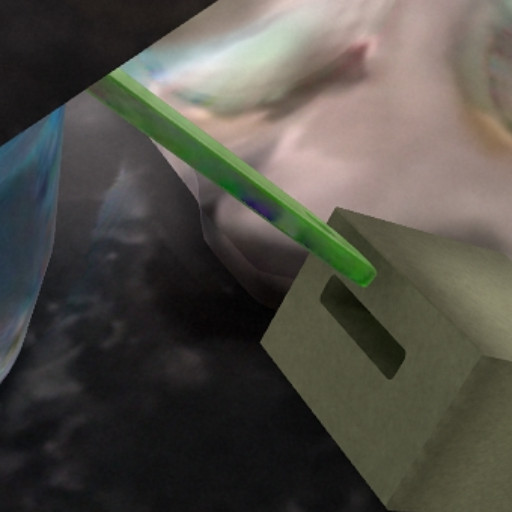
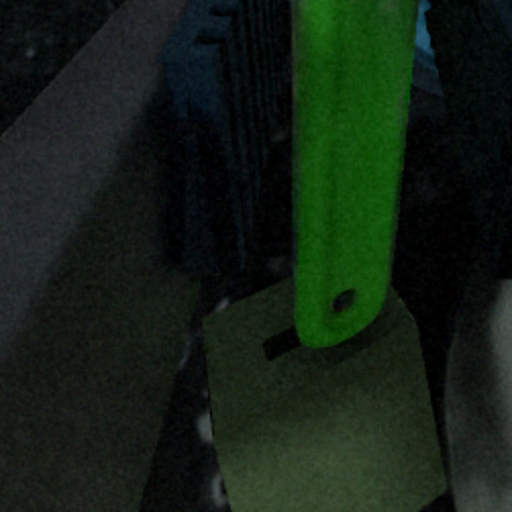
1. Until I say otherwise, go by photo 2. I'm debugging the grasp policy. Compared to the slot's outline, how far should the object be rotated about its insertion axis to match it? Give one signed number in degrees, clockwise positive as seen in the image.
3°
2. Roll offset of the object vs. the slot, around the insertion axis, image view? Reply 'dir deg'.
ccw 3
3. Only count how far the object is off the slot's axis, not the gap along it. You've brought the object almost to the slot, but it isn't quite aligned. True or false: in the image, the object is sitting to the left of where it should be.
False
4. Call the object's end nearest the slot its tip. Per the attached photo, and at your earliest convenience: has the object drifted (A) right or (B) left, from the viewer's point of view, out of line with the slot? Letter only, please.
A
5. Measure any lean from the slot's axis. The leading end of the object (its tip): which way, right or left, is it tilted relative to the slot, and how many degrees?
Left, 10°
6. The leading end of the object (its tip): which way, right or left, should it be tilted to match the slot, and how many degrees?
Right, 10°
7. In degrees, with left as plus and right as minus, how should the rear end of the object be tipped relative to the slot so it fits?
+10°
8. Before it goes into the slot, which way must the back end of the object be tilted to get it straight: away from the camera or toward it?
The back end must be tilted 14° away from the camera.
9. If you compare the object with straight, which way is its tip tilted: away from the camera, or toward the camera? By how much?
Away from the camera, 14 degrees
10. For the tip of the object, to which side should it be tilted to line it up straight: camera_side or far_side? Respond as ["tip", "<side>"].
["tip", "camera_side"]
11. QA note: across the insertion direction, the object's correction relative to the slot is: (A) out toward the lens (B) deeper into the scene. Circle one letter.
B
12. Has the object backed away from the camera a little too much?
No
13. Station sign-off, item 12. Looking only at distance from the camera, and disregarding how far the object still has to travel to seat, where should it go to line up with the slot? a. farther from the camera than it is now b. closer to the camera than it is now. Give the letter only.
a
